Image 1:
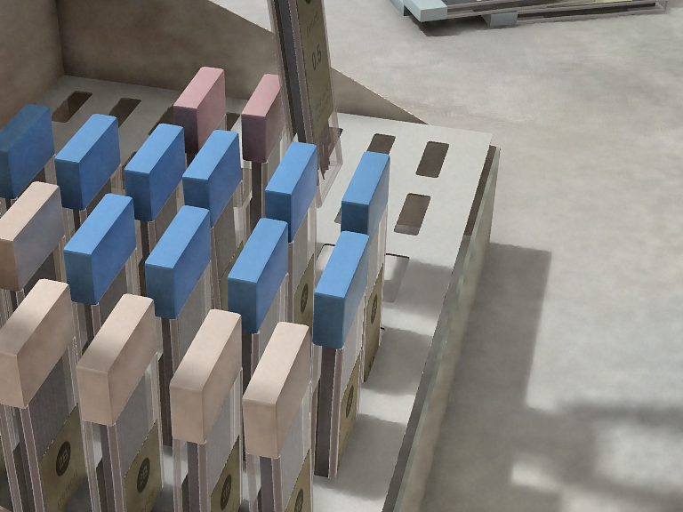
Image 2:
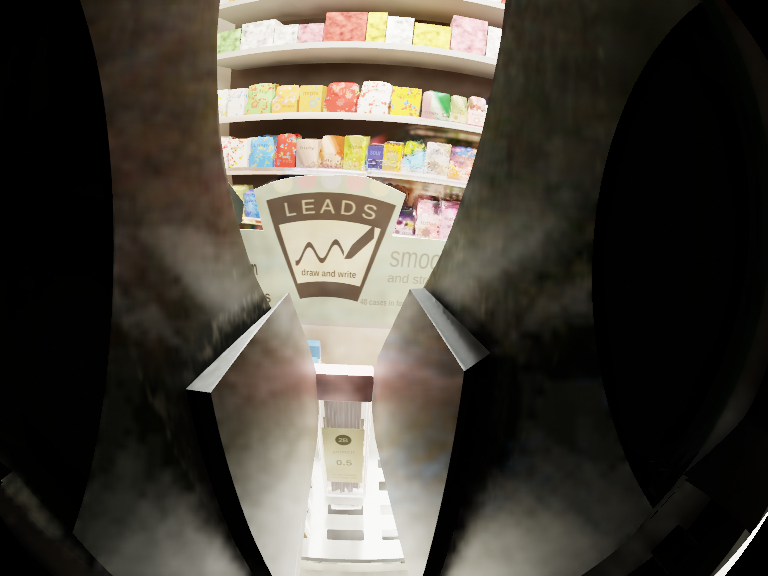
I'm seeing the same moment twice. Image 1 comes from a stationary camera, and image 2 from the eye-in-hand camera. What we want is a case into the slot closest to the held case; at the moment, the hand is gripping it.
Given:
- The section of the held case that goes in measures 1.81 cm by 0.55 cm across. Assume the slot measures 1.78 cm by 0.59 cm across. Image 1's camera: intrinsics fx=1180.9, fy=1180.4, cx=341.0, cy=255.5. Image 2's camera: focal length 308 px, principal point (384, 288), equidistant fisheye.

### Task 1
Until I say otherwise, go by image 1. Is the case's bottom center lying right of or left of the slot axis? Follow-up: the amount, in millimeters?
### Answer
1.6 mm left
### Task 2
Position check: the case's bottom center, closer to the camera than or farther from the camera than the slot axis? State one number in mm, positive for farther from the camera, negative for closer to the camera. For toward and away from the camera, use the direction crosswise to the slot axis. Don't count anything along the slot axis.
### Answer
0.6
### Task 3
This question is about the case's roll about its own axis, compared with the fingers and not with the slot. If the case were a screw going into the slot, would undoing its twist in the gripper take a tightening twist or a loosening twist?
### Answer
It would take a loosening twist of 3 degrees.
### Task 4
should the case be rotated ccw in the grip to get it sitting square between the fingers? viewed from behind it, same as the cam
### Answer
yes
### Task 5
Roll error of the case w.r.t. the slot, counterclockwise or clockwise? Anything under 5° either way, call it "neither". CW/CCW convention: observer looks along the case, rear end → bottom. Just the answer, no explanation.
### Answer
neither
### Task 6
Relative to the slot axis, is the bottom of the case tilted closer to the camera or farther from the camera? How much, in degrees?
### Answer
1° closer
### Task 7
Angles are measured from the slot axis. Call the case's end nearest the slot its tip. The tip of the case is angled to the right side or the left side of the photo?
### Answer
It is angled to the right side.
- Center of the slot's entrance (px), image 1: (326, 267)
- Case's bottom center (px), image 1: (320, 186)
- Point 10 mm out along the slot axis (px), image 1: (327, 229)
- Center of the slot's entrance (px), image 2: (345, 509)
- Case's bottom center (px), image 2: (345, 492)
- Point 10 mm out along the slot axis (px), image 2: (345, 503)
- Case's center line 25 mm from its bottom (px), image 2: (344, 463)
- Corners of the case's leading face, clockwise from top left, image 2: (325, 486), (365, 488), (365, 498), (324, 496)
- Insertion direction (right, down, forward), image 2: [-0.09, 0.86, 0.50]
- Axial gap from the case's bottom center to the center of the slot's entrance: 20.4 mm
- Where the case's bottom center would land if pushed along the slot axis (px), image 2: (345, 506)
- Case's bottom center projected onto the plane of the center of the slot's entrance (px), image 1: (319, 265)
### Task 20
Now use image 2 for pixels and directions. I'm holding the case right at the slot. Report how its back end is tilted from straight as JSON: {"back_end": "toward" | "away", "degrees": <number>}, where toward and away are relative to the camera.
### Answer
{"back_end": "away", "degrees": 7}
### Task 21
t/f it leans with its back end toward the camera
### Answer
false
